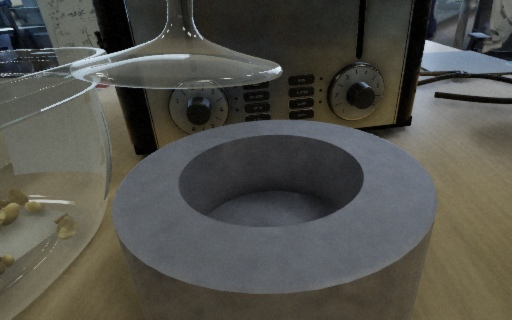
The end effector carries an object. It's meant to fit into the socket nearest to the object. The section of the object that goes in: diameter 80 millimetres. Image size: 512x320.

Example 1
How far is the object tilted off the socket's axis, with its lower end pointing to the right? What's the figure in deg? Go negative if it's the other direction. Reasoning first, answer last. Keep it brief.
Lower end at (183,71)
10 mm back along its center line: (181,44)
If it were straight, that would be at (179,45)
The difference has a component of 2.6 px to the right
At about 2.59 px/mm, that's 2.6 / 2.59 = 1.0 mm
Its rear end leans asin(1.0 / 10) = 6° that way, so its lower end points to the left
=> -6

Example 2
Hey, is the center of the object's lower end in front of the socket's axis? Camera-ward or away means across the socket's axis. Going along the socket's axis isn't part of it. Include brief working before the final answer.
Lower end at (183,71), socket at (269,169)
Gap along the axis ≈ 45.3 mm
Pushed straight in, it lands at (199,169)
Its miss has a component of 7.6 px away from the viewer
Scale that way ≈ 1.02 px/mm
Offset = 7.6 / 1.02 = 7.5 mm
=> no

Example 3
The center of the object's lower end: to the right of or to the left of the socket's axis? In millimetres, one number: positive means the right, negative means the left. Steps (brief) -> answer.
Lower end at (183,71), socket at (269,169)
Gap along the axis ≈ 45.3 mm
Pushed straight in, it lands at (199,169)
Its miss has a component of 69.2 px to the left
Scale that way ≈ 2.16 px/mm
Offset = 69.2 / 2.16 = 32.0 mm
=> -32.0

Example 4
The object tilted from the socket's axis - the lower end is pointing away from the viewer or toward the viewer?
toward
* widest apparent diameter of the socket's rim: 185 px
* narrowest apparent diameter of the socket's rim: 91 px
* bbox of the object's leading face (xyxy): [70, 60, 281, 89]
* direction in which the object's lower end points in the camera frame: [-0.03, 0.92, 0.39]
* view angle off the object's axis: 83 degrees
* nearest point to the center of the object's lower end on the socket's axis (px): (264,67)
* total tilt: 7 degrees
